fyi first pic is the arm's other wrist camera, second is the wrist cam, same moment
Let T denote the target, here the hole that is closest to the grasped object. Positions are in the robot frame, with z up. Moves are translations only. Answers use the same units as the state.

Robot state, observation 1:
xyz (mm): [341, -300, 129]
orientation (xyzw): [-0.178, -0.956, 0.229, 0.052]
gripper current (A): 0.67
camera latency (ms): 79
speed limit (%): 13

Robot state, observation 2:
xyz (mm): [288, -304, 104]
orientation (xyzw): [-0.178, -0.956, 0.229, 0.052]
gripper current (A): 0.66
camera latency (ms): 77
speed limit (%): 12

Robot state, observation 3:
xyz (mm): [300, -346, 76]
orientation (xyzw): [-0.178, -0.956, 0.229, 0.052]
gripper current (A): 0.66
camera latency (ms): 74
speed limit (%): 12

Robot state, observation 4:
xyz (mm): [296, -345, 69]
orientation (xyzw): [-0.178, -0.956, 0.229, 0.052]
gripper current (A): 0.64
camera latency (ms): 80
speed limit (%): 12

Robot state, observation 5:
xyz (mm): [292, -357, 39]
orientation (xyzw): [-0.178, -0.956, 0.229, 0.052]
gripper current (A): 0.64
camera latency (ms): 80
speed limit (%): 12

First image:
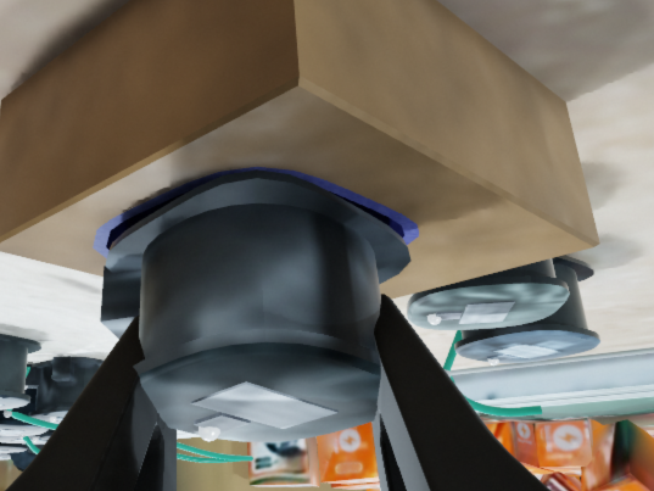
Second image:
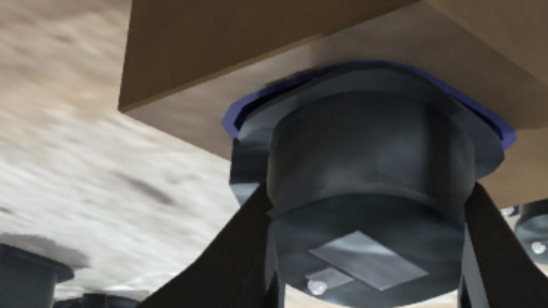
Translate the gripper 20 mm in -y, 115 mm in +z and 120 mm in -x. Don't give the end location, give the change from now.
[-120, -20, 115]

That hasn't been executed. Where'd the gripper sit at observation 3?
[300, -346, 76]
